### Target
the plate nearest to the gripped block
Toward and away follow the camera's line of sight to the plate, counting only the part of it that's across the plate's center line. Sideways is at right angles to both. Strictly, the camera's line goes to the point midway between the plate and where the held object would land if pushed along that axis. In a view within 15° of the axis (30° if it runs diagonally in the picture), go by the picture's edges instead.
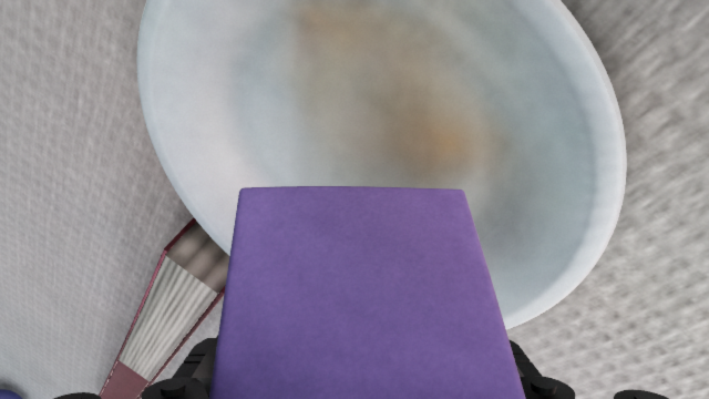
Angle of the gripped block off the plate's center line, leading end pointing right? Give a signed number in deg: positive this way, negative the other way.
-26
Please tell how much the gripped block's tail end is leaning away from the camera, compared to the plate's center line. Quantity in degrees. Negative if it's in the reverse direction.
1
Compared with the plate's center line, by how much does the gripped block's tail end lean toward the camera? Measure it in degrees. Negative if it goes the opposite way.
-1
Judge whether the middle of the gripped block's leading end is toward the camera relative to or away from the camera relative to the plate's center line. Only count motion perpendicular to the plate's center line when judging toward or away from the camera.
Away
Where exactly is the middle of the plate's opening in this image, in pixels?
(340, 174)
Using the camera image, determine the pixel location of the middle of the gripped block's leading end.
(347, 252)
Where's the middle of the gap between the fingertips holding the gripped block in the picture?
(356, 355)
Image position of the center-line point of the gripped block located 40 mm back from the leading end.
(351, 371)
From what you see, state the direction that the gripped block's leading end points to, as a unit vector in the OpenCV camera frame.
[-0.03, -0.78, 0.63]
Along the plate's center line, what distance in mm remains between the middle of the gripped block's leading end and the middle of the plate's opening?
21.9 mm
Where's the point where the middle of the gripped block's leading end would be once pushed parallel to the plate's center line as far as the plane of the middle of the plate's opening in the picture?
(371, 211)
